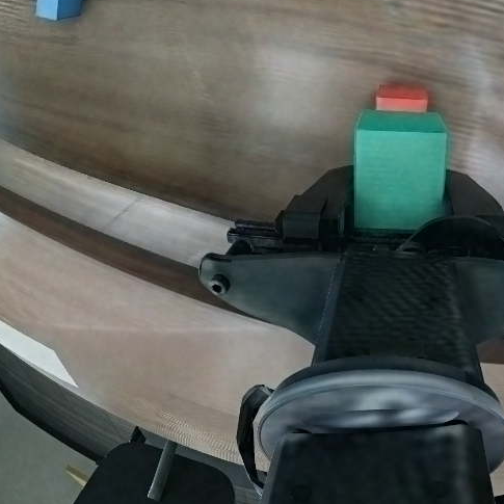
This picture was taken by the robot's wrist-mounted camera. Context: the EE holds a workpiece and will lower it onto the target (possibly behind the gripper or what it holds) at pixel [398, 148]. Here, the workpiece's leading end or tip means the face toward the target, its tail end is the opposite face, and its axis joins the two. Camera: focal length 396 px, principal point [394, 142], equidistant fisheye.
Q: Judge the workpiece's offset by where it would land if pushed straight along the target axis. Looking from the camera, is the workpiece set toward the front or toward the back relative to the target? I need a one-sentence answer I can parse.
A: It is set toward the front.
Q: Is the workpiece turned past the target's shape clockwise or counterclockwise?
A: counterclockwise
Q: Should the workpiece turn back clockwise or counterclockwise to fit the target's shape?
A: clockwise
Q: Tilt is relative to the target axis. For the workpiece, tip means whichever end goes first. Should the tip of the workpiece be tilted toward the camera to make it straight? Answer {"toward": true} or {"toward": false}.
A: {"toward": true}
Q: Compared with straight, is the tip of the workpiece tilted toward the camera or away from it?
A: The tip is tilted 5° away from the camera.
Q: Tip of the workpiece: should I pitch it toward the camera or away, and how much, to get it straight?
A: Toward, 5°
